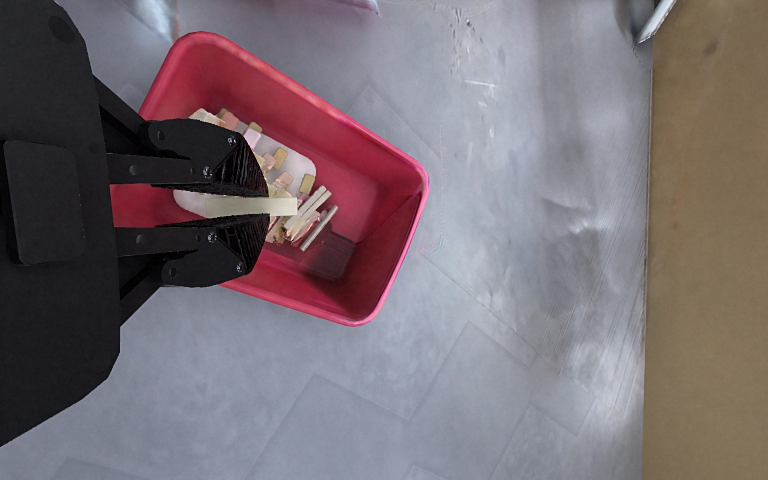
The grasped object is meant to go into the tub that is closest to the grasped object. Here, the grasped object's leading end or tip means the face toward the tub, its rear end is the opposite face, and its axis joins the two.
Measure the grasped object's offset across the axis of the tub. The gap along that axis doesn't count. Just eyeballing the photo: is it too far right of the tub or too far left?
It's too far left.
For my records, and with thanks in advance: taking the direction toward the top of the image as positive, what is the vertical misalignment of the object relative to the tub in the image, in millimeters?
-5 mm
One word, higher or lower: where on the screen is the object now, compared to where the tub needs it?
lower
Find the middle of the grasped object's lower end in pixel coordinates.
[253, 207]
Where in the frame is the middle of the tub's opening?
[295, 199]
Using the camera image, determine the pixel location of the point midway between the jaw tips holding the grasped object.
[262, 205]
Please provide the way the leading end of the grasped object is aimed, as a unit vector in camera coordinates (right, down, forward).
[-0.42, -0.08, 0.91]
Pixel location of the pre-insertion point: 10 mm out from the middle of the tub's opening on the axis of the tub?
[297, 199]
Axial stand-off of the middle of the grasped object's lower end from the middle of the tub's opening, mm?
Hard to tell when looking along the axis: roughly 0 to 15 mm. A side view would settle it.
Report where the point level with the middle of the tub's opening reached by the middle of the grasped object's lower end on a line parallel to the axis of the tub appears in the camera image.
[253, 207]
